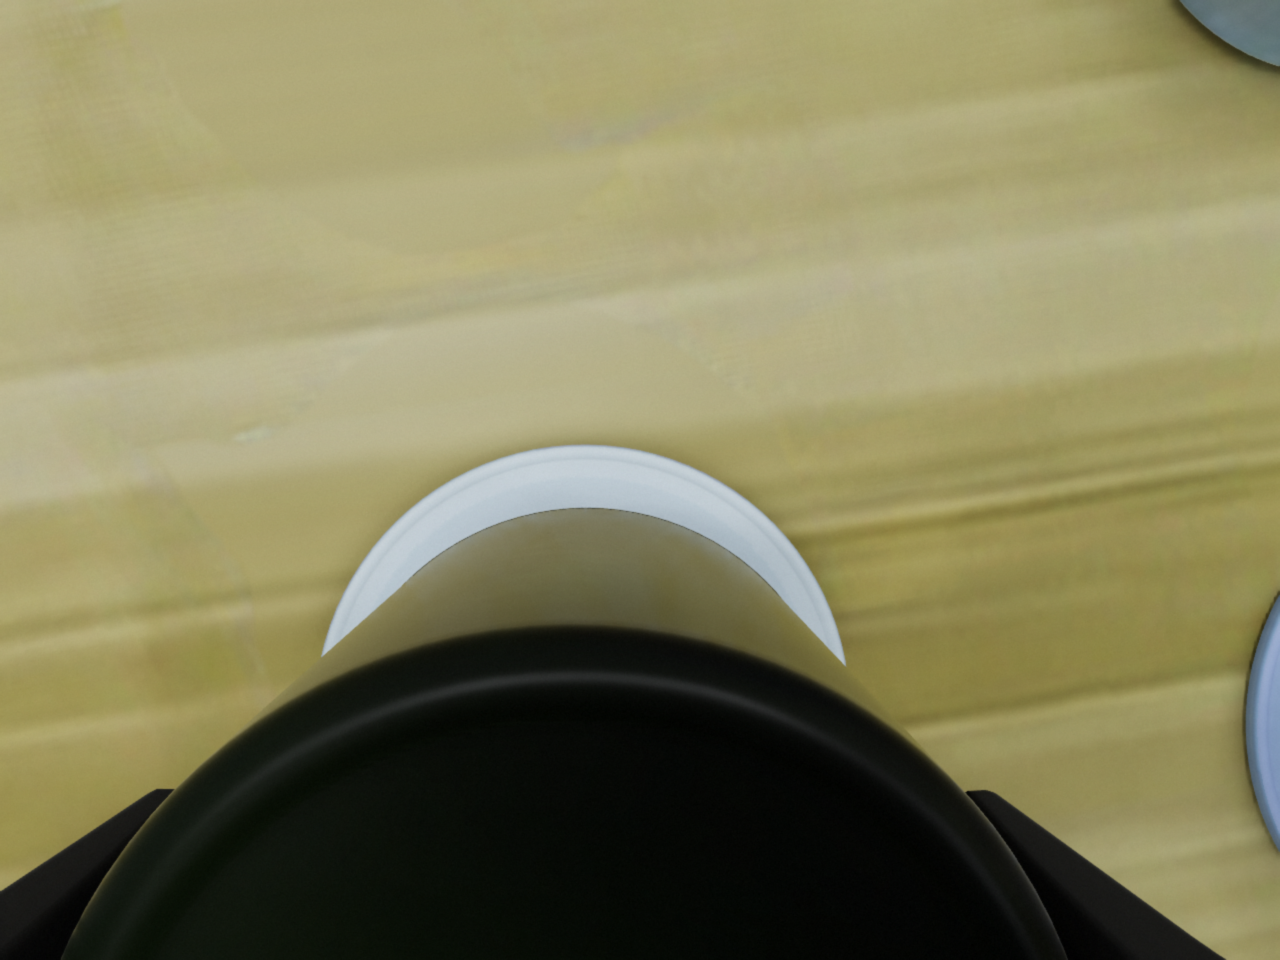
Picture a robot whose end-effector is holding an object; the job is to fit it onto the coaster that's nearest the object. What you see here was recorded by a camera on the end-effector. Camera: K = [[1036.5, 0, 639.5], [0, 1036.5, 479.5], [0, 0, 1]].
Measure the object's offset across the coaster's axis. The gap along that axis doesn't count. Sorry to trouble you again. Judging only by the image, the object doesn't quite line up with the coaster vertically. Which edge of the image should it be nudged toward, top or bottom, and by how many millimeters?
Top, 1.9 mm

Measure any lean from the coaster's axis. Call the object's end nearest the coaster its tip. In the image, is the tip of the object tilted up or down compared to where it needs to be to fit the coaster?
up

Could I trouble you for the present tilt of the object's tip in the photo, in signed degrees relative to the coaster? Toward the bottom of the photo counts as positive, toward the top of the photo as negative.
-2.9°

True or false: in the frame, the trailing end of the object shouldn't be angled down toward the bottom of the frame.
True

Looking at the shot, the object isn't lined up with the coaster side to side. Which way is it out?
Right

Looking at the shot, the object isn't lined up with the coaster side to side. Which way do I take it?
Left

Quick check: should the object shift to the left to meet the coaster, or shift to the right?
It should shift to the left.
